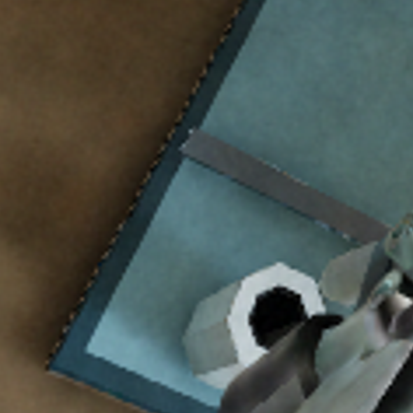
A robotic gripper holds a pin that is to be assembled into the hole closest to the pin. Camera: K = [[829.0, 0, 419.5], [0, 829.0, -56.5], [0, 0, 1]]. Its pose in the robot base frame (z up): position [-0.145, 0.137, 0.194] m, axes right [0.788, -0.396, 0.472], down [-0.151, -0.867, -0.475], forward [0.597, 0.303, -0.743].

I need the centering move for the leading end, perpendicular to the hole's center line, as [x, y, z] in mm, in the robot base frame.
[-3.2, -2.2, 0.0]
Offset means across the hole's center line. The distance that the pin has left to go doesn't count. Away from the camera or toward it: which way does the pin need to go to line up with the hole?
toward
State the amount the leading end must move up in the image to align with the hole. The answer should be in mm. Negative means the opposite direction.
-2.3
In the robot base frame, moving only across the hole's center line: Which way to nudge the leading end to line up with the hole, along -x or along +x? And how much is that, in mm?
3.2 mm -x
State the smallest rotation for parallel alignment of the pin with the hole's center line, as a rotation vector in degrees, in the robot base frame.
[-2, -7, 0]
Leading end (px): [330, 284]
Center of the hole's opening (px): [278, 318]
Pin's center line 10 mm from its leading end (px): [356, 275]
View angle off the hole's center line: 21°
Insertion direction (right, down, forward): [-0.47, 0.47, 0.74]
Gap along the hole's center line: 24.2 mm
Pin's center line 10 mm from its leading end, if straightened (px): [350, 276]
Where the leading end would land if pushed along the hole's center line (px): [288, 303]
